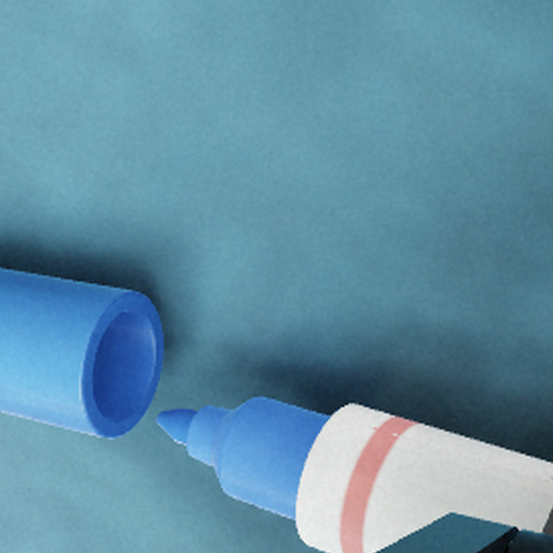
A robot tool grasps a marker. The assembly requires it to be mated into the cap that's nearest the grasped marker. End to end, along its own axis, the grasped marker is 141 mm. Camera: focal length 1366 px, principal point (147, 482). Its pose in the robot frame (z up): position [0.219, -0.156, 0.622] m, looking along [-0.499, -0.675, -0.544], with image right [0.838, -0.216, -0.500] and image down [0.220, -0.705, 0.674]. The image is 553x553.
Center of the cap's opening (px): (125, 366)
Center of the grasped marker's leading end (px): (159, 417)
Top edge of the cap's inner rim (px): (137, 311)
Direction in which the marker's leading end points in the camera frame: [-0.81, -0.30, 0.50]
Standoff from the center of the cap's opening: 2.5 mm
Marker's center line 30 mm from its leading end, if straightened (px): (371, 466)
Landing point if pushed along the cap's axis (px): (142, 413)

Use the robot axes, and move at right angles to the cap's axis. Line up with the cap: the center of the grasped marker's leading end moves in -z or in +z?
+z

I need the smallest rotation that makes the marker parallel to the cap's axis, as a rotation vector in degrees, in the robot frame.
[0, 4, 3]

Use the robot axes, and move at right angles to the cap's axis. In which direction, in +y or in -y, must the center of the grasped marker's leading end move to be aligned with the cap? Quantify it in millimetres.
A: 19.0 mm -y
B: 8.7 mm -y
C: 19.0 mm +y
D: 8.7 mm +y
D

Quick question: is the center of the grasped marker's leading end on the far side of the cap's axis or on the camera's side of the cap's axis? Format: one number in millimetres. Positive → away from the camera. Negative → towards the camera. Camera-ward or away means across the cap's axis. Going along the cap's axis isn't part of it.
6.8

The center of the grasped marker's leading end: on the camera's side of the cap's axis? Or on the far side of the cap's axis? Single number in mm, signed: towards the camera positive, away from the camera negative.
-6.8

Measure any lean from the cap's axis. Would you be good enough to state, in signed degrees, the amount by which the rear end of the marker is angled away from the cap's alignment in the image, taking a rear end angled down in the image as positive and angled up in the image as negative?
+5°

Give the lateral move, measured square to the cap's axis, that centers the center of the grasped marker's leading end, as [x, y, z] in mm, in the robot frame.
[0.0, 8.7, 0.6]

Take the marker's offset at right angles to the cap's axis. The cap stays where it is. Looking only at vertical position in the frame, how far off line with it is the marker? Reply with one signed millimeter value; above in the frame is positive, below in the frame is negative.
-5.5 mm

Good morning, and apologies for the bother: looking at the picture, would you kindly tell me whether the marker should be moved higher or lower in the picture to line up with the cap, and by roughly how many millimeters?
Higher, by 5.5 mm

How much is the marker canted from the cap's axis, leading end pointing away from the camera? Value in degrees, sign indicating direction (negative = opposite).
1

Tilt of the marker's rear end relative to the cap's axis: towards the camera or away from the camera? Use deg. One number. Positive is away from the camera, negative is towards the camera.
-1
